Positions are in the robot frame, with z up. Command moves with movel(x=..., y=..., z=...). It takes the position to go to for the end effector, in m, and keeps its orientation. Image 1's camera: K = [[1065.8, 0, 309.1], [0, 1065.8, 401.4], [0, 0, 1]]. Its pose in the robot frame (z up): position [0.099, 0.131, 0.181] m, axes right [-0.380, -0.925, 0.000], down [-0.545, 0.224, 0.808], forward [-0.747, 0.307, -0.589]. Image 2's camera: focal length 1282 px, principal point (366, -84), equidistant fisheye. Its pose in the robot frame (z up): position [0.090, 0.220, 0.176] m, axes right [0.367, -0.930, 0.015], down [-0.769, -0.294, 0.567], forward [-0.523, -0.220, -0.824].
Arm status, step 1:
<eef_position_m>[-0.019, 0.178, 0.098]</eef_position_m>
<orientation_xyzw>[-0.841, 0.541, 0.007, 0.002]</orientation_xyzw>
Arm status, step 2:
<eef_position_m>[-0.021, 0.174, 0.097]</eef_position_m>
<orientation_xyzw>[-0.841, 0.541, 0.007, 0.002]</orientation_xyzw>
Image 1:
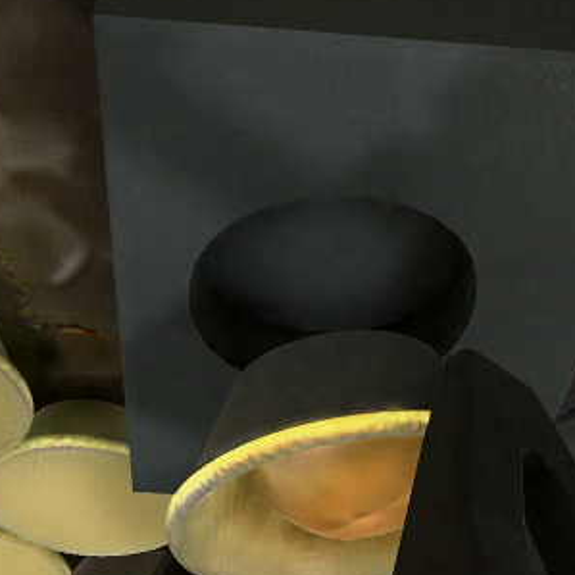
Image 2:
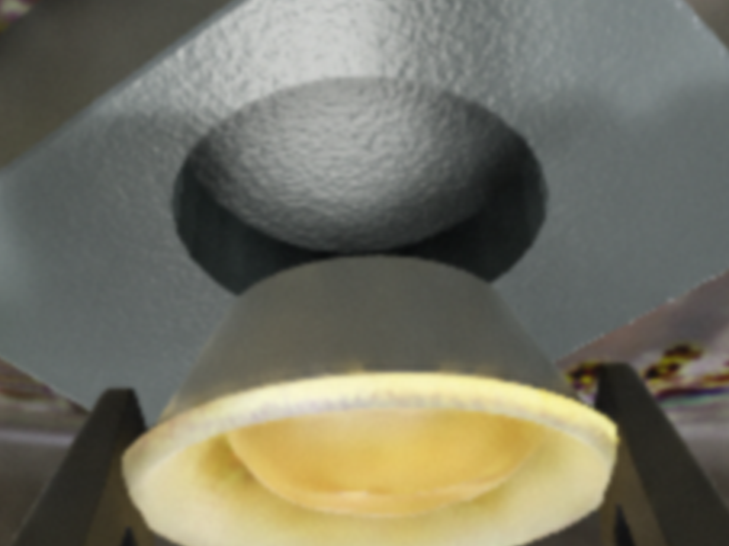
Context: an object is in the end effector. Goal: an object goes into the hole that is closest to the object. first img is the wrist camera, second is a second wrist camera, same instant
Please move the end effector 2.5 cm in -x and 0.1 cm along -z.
movel(x=-0.046, y=0.174, z=0.096)
